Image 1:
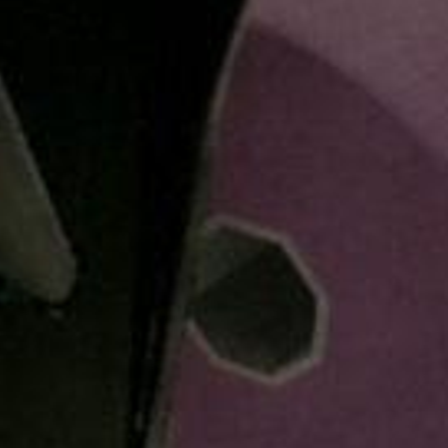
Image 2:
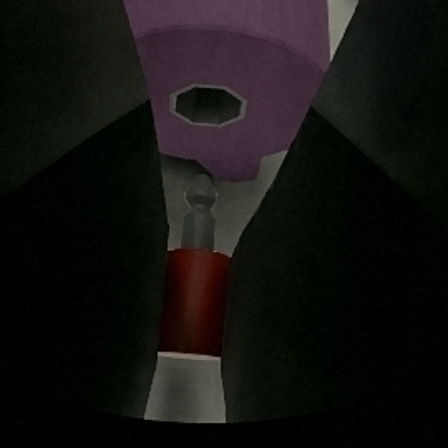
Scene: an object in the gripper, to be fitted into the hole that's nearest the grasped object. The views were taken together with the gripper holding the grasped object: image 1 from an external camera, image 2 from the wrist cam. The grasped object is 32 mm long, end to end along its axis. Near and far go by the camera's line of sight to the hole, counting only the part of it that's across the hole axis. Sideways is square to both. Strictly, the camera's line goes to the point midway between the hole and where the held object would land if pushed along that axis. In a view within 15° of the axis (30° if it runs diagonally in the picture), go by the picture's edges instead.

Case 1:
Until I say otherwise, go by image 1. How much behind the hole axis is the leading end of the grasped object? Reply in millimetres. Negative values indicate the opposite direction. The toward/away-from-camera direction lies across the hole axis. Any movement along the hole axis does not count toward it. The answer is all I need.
3.2
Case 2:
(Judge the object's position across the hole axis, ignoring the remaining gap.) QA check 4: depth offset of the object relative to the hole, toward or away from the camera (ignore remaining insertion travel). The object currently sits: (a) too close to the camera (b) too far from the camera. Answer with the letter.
b
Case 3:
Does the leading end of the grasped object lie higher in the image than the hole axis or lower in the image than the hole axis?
Lower
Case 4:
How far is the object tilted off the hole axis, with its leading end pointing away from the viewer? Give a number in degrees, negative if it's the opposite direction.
-4.0
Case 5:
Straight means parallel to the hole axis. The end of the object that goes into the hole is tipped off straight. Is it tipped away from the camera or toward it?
toward
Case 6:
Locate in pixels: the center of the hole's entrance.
(248, 302)
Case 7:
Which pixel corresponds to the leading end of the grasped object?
(161, 414)
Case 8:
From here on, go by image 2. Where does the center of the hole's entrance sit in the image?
(207, 106)
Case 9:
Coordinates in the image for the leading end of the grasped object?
(202, 175)
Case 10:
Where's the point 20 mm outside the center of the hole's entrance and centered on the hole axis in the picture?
(200, 203)
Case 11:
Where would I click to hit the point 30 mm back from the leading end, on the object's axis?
(189, 346)
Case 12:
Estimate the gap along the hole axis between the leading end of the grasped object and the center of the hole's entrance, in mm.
12.5 mm
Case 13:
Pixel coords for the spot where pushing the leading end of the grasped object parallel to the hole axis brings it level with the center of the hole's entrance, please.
(207, 118)
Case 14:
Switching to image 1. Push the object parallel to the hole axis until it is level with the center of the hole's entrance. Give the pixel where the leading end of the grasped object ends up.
(246, 346)
